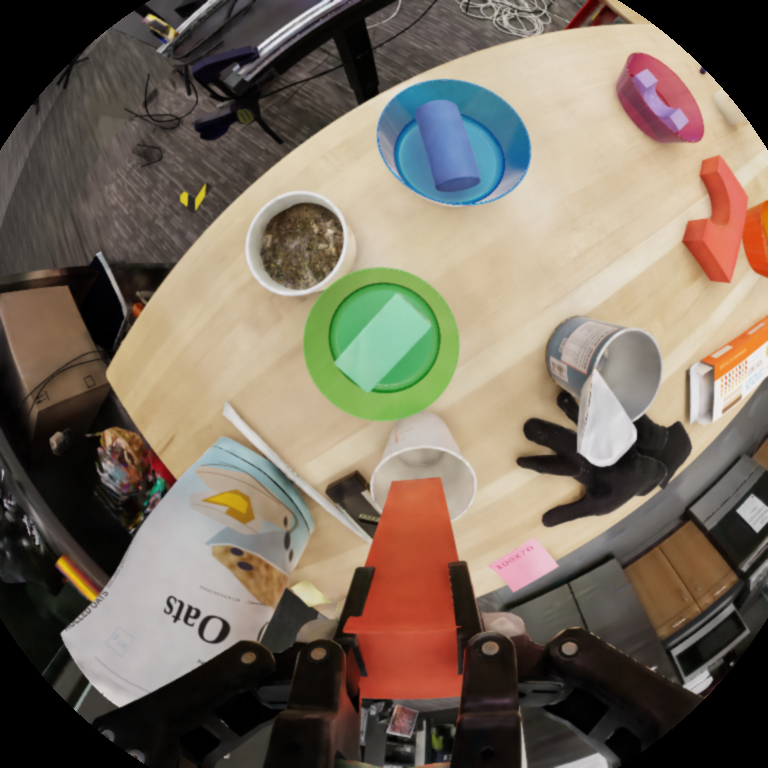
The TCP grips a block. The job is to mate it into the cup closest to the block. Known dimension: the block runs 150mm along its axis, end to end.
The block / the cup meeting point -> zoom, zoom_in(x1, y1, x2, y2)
zoom_in(260, 320, 630, 690)
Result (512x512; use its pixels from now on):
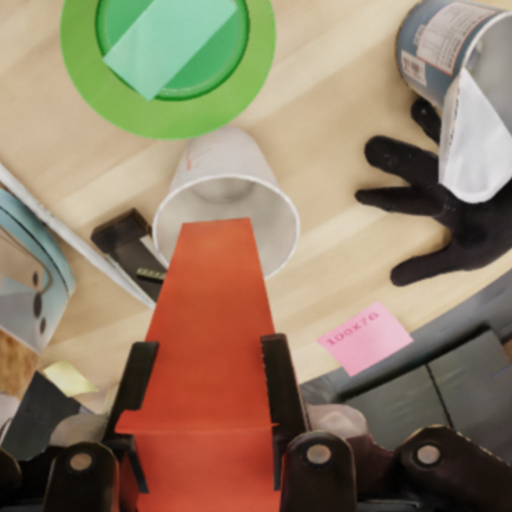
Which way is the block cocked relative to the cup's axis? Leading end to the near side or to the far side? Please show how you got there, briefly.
If it were straight, the block would be seen about 39° from end-on
It's seen about 21° from end-on
Its tail end leans 39 - 21 = 18° to the near side, so its leading end points to the far side
=> Far side
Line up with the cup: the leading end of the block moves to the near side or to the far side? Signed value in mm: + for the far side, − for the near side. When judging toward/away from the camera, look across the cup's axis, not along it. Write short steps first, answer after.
Leading end at x=218, y=252, cup at x=226, y=238
Gap along the axis ≈ 5.8 mm
Pushed straight in, it lands at x=218, y=245
Its miss has a component of 7.6 px to the far side
Scale that way ≈ 1.46 px/mm
Offset = 7.6 / 1.46 = 5.2 mm
=> -5.2
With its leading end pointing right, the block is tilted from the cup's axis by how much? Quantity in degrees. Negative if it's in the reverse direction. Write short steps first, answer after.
Leading end at x=218, y=252
50 mm back along its center line: x=217, y=295
If it were straight, that would be at x=219, y=323
The difference has a component of 1.2 px left
At about 2.38 px/mm, that's 1.2 / 2.38 = 0.5 mm
Its tail end leans asin(0.5 / 50) = 1° that way, so its leading end points right
=> 1
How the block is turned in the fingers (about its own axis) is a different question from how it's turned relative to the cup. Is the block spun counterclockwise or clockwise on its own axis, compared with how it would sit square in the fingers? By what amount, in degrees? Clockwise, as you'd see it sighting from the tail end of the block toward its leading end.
1° clockwise
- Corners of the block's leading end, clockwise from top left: x=181, y=222, x=250, y=216, x=254, y=280, x=188, y=285
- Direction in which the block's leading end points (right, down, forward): [0.11, 0.01, 0.99]
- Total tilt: 18°
